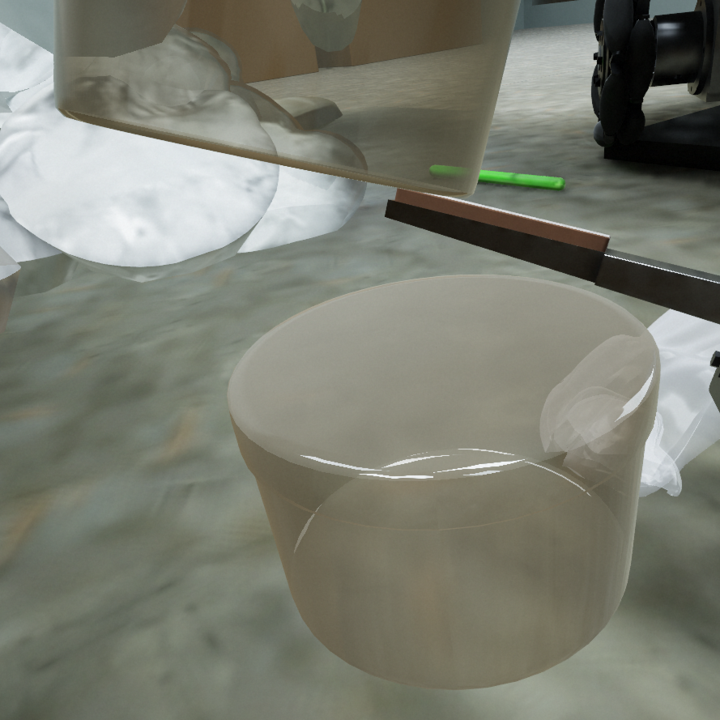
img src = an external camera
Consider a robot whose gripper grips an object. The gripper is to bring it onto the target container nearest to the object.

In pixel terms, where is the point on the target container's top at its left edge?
[227, 378]
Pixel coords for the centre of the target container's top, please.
[436, 346]
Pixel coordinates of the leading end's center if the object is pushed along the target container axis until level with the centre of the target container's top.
[310, 318]
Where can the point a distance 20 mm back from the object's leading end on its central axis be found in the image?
[290, 63]
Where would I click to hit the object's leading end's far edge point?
[284, 158]
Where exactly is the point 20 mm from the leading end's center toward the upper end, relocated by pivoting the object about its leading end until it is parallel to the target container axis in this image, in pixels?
[259, 61]
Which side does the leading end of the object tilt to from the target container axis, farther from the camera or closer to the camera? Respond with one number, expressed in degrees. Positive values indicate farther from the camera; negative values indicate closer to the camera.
-10
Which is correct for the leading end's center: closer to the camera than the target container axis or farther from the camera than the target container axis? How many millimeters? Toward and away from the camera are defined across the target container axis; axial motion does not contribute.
27.4 mm farther
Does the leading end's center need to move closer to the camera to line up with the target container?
Yes
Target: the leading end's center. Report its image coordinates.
[278, 160]
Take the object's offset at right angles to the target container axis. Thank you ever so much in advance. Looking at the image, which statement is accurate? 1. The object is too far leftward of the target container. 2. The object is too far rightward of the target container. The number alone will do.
1
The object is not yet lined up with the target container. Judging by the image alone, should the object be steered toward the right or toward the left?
Toward the right
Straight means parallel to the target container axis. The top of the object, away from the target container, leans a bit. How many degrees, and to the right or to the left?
18° to the right
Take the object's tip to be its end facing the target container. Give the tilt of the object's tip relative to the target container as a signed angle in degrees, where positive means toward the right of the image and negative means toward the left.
-18°
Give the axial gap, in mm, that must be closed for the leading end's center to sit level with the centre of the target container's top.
39.1 mm
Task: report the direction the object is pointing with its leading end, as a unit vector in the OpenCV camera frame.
[-0.19, 0.92, 0.34]
